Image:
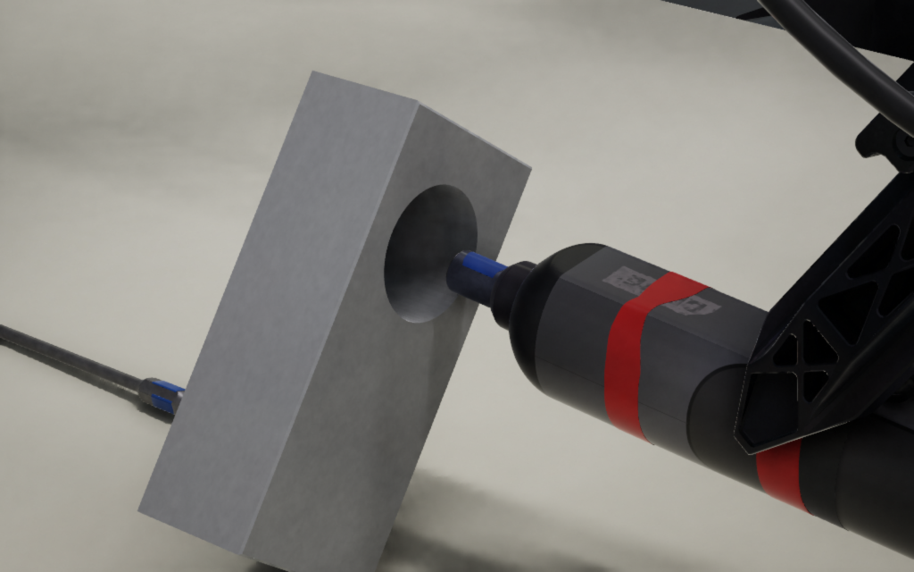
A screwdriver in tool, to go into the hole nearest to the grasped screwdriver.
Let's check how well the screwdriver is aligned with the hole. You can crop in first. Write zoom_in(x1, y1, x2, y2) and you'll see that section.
zoom_in(250, 0, 800, 550)
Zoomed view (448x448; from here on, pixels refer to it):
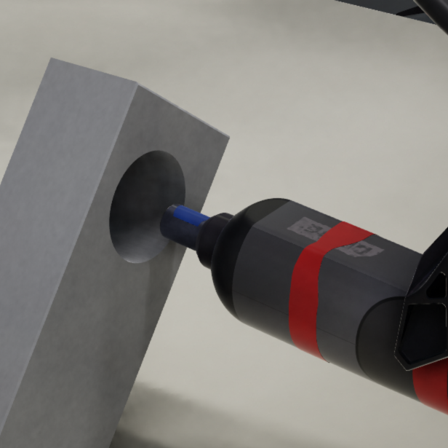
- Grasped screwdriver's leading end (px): (171, 220)
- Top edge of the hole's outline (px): (166, 151)
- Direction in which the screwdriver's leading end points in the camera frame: [-0.76, -0.33, 0.56]
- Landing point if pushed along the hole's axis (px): (165, 218)
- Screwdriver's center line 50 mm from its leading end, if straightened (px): (310, 266)
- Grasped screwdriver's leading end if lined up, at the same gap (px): (153, 208)
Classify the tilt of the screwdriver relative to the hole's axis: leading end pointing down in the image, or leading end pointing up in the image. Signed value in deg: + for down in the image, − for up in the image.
-4
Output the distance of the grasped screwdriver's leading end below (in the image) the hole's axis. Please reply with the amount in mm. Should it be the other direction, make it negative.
1.6
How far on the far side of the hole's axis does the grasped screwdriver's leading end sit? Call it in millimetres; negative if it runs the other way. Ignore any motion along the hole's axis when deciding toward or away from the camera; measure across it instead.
9.5
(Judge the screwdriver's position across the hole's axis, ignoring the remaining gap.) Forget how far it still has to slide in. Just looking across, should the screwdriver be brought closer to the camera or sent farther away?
closer
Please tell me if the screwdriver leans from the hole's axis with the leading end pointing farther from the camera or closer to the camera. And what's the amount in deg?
Closer, 3 deg
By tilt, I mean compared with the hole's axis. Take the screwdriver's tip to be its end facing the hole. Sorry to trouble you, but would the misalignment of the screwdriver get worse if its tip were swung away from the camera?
No
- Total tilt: 5 deg
